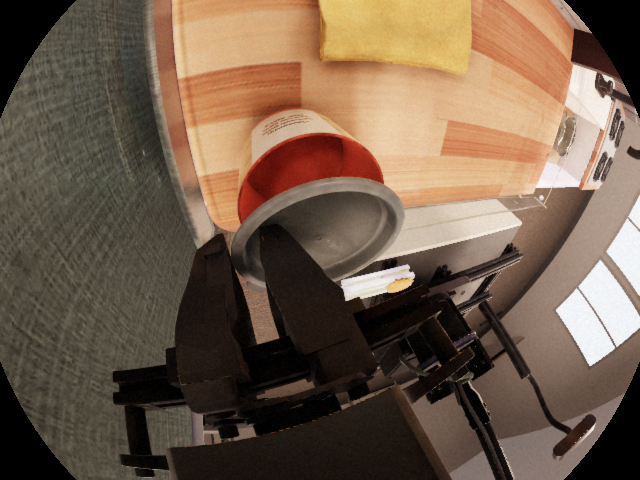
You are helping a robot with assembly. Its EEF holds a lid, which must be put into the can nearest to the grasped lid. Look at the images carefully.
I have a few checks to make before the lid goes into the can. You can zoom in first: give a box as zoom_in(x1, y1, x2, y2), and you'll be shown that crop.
zoom_in(160, 30, 460, 330)
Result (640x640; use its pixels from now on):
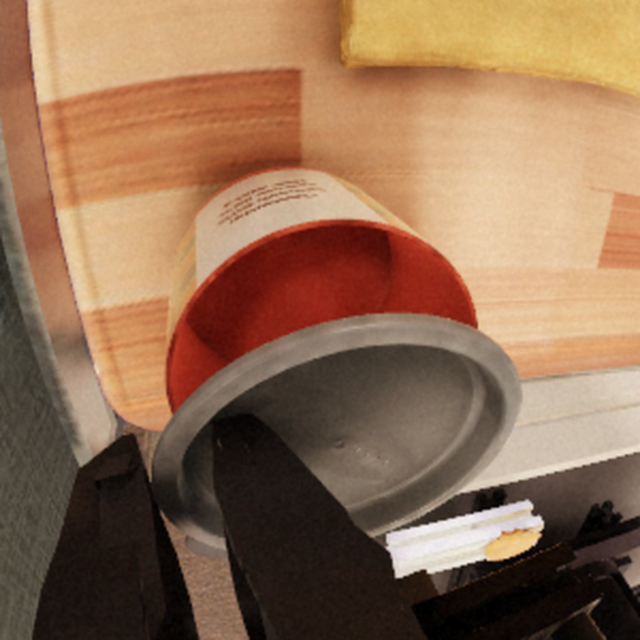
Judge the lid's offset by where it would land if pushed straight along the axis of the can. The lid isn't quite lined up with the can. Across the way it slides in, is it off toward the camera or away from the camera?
away
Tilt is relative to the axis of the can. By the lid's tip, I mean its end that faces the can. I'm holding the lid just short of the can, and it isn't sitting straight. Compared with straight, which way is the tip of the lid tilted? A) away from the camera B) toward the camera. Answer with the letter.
B
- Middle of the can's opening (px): (331, 378)
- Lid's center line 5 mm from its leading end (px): (345, 462)
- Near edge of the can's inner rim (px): (274, 237)
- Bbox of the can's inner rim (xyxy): [170, 225, 473, 490]
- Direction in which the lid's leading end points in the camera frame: [-0.27, -0.80, 0.54]
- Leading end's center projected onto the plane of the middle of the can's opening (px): (321, 397)
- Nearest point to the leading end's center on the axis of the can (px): (349, 418)
